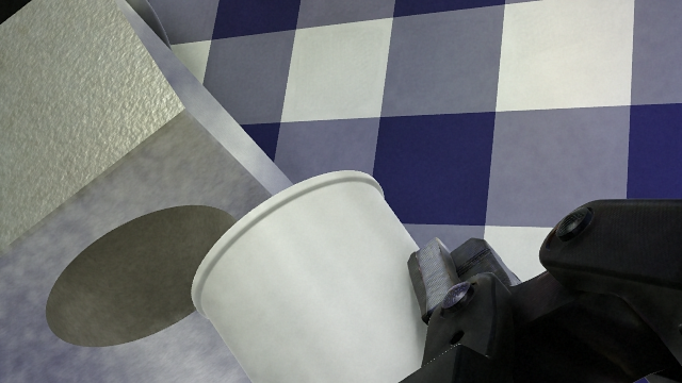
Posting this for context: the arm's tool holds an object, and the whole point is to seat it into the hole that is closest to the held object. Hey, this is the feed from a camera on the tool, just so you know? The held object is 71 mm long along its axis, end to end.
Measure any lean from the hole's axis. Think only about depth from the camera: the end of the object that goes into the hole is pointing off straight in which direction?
Toward the camera
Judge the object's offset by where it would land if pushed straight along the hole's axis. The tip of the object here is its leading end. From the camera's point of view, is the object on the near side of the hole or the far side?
The near side.
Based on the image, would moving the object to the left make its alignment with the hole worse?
No
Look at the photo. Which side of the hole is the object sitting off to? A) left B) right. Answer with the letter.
B
